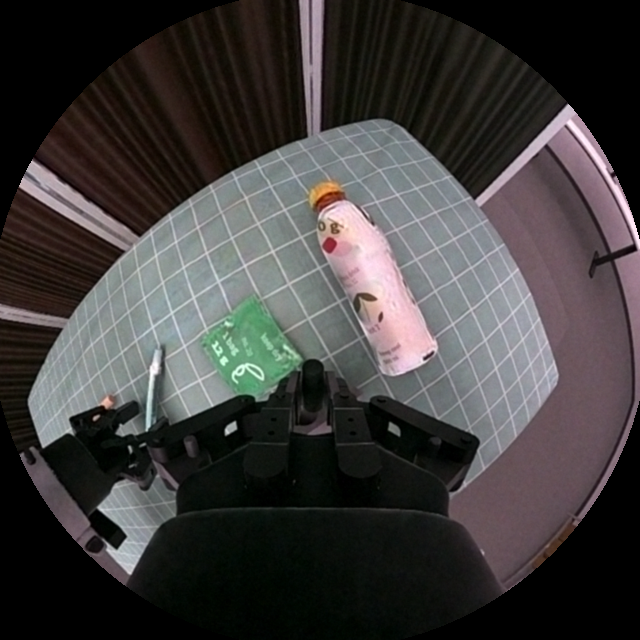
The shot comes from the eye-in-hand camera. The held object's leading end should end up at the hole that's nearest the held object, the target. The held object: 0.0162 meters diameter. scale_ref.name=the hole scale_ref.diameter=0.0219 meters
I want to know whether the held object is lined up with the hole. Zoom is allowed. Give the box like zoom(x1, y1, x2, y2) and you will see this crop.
zoom(260, 330, 390, 460)
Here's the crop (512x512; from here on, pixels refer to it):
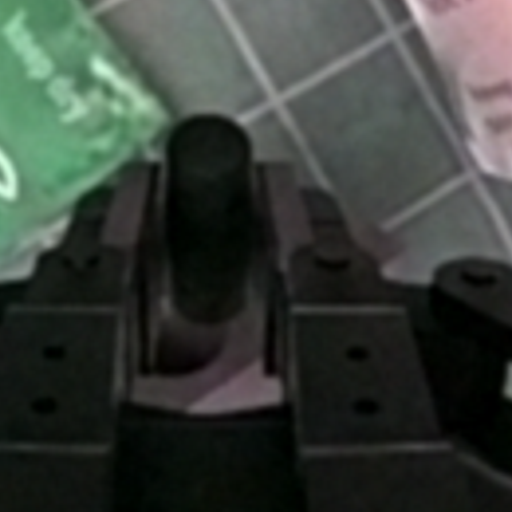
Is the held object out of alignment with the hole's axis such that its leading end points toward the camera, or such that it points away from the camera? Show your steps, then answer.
If it were straight, the held object would be seen about 44° from end-on
It's seen about 34° from end-on
Its rear end leans 44 - 34 = 10° toward the camera, so its leading end points away from the camera
Answer: away
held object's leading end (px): (209, 289)
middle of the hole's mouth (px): (172, 335)
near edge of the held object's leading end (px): (212, 325)
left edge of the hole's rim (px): (118, 338)
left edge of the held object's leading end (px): (166, 292)
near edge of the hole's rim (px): (175, 377)
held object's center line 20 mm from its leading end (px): (208, 226)
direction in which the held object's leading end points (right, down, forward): [-0.02, 0.82, 0.57]
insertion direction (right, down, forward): [0.02, 0.90, 0.43]
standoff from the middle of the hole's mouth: 13.6 mm
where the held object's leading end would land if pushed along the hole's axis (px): (211, 335)
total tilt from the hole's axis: 10°
